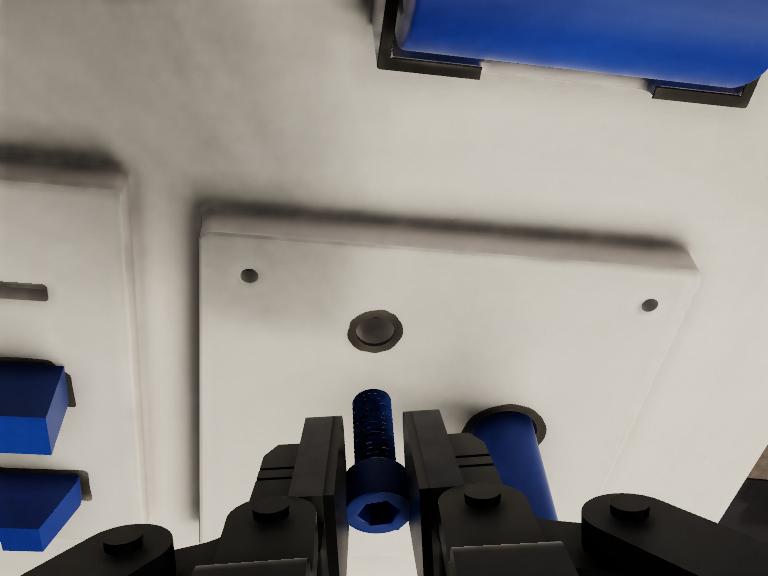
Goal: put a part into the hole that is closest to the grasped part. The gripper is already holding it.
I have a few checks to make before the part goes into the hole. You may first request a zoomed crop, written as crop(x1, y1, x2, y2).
crop(220, 220, 530, 530)
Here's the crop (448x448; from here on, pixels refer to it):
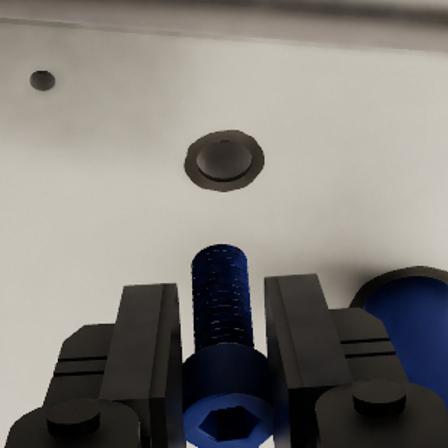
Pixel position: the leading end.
(219, 261)
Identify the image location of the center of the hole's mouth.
(224, 161)
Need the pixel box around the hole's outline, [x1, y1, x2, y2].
[196, 140, 252, 182]
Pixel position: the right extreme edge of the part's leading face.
(247, 259)
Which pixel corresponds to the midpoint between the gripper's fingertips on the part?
(225, 373)
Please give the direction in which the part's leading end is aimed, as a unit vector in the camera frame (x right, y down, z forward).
[-0.06, -0.62, 0.78]
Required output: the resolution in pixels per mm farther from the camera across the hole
4.8
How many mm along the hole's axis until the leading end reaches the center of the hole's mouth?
20 mm
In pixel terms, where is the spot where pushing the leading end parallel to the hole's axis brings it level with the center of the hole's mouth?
(213, 170)
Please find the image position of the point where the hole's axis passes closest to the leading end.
(231, 253)
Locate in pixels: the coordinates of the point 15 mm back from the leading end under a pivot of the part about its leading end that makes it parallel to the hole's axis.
(224, 342)
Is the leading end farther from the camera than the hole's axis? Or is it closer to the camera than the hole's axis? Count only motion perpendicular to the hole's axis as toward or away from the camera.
Farther
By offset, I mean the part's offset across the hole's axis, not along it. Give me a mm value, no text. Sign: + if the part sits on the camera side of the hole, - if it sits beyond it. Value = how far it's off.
-2
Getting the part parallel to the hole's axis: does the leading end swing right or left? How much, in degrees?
0°
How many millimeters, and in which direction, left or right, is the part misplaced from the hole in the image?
2 mm, left
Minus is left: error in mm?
-2 mm
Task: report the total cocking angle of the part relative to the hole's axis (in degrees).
0
